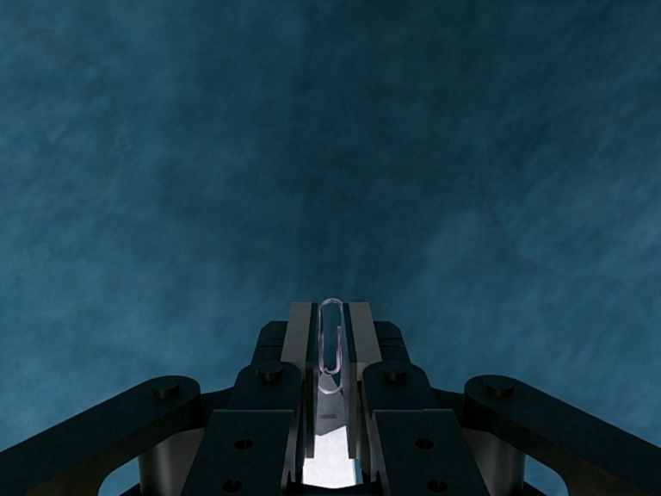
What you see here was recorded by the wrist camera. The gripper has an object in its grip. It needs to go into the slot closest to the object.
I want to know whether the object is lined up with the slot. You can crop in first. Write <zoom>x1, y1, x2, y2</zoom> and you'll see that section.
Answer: <zoom>250, 280, 400, 430</zoom>
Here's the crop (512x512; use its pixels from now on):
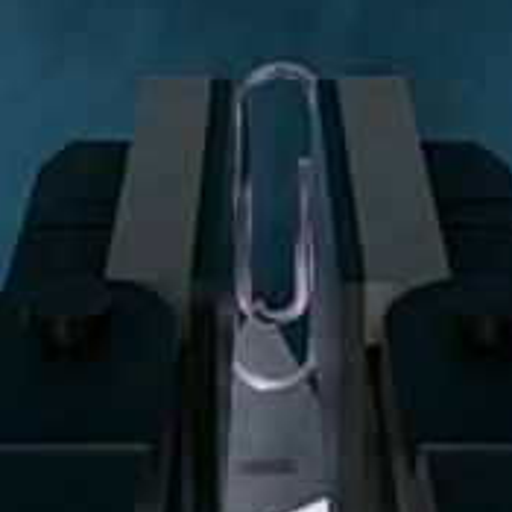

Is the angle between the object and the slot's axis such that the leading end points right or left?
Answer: Left

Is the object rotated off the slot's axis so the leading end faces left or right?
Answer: Left

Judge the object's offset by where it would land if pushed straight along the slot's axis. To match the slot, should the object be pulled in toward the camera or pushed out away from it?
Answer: Pulled in

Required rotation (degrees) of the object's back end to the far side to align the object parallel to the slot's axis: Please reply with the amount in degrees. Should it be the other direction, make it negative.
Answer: 1

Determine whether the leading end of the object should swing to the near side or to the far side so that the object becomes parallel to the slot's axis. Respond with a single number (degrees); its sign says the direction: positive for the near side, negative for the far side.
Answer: 1
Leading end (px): (273, 390)
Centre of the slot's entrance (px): (247, 468)
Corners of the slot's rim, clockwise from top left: (193, 463), (301, 457), (301, 473), (191, 479)
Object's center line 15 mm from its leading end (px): (273, 226)
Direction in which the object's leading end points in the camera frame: [0.00, 0.93, 0.37]
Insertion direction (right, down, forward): [0.09, 0.93, 0.36]
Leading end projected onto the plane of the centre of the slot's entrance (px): (277, 428)
